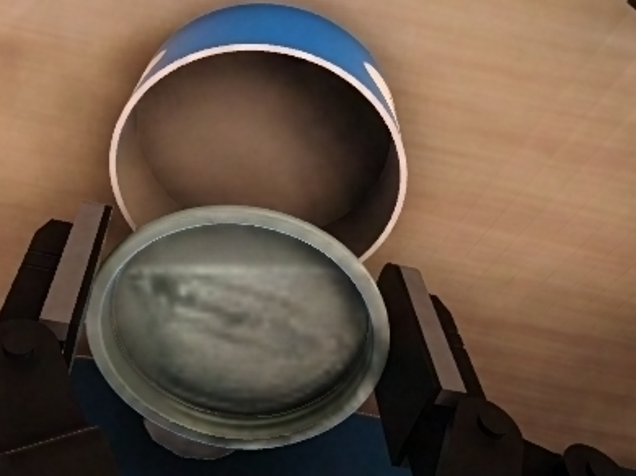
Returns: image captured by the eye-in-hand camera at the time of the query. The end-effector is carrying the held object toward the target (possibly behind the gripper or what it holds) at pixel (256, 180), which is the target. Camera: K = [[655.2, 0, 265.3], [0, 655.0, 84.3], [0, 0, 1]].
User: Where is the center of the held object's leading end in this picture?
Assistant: (239, 313)

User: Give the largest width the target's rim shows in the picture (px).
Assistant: 286 px

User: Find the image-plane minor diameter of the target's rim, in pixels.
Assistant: 236 px

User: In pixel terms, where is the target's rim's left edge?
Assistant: (114, 160)

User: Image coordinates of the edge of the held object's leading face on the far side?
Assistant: (226, 403)

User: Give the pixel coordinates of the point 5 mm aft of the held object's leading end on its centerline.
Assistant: (236, 329)

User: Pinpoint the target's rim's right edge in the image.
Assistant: (398, 201)

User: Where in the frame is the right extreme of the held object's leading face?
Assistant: (362, 330)

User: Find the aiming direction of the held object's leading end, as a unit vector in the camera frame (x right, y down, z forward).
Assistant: [0.06, -0.38, 0.92]

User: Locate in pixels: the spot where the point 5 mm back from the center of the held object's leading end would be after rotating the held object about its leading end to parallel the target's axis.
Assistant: (236, 330)

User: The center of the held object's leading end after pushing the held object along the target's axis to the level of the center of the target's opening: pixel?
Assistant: (240, 302)

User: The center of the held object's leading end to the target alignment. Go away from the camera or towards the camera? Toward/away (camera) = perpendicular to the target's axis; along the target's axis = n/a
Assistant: Towards

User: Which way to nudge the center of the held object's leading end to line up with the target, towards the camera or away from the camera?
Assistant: Towards

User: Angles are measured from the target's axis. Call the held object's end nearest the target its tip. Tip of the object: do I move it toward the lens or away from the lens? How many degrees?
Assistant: Toward the lens, 4°

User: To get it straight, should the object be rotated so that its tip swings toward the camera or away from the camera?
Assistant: Toward the camera
